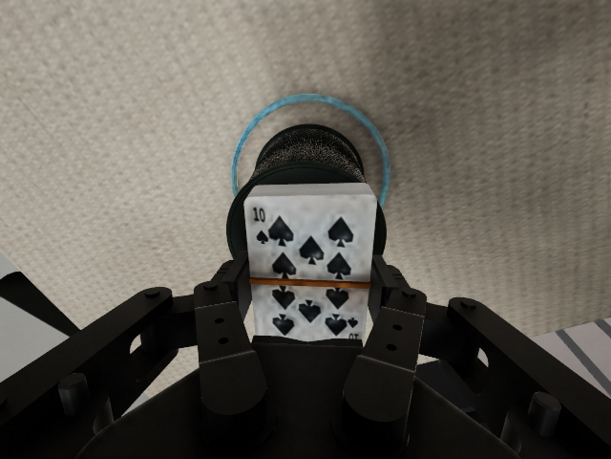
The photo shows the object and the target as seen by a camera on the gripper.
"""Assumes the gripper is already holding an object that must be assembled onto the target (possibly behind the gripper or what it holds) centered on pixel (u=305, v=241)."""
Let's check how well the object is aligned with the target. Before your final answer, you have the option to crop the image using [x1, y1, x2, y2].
[130, 60, 450, 380]
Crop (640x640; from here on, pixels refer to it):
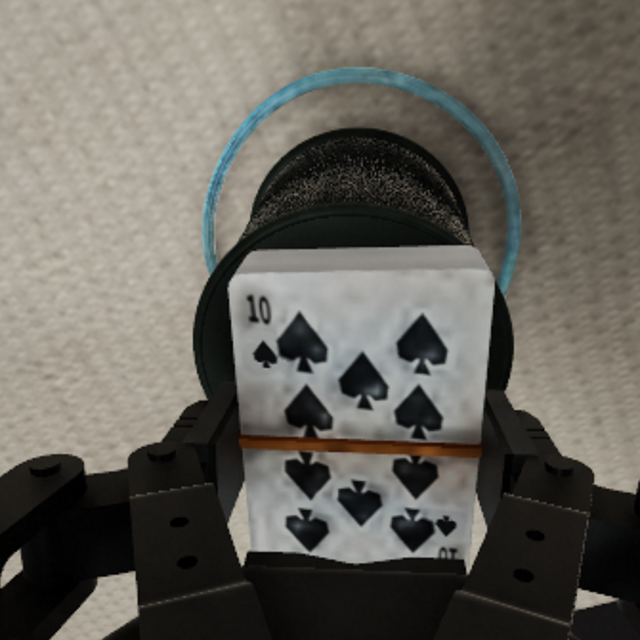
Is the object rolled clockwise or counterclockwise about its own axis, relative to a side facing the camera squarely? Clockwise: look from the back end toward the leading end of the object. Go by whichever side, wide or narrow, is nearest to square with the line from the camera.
counterclockwise
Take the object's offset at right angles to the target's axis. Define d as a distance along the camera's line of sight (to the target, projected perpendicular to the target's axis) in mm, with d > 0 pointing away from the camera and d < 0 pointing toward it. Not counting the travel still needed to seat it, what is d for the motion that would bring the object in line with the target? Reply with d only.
-7.5
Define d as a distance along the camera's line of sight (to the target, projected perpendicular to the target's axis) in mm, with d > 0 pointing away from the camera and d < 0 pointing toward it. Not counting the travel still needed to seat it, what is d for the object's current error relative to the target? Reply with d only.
7.5
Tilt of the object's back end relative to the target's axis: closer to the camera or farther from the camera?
closer
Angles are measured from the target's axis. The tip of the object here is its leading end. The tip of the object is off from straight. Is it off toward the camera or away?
away
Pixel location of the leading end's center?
(362, 406)
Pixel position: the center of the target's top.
(351, 362)
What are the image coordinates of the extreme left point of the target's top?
(191, 351)
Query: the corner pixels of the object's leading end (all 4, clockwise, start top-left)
(231, 250), (485, 244), (469, 534), (264, 534)
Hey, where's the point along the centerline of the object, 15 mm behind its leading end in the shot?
(361, 438)
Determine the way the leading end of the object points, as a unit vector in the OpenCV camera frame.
[0.04, -0.40, 0.91]
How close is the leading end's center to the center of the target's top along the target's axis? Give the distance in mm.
9.0 mm
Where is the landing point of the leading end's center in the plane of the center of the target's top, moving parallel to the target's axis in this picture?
(363, 387)
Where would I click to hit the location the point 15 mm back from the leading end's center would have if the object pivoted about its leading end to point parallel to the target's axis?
(360, 442)
